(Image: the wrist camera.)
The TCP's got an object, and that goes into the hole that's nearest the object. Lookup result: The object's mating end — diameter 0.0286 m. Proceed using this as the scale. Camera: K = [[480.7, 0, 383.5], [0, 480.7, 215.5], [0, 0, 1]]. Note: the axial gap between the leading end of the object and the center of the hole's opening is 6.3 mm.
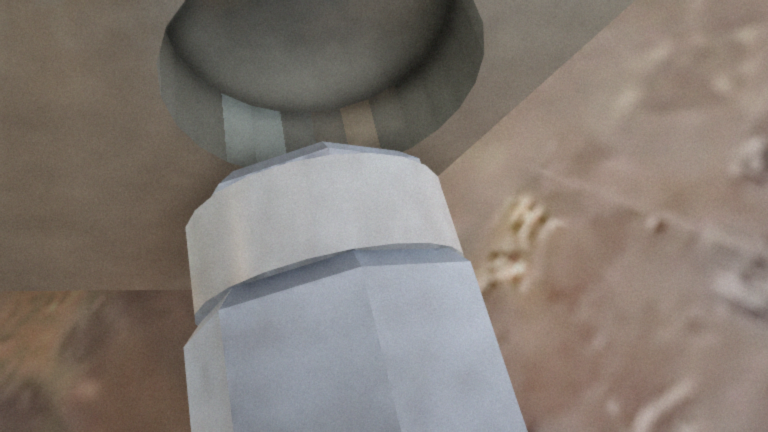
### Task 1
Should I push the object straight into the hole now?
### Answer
Not yet. Tilt the object's rear end 4 degrees closer to the camera, pivoting on its leading end. Shift the object 4.0 mm right and 10.8 mm closer to the camera. Then slide it straight in.
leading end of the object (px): (314, 198)
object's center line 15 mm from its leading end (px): (342, 323)
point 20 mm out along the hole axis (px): (369, 266)
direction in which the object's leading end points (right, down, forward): [-0.25, -0.90, 0.37]
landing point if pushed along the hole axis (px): (307, 154)
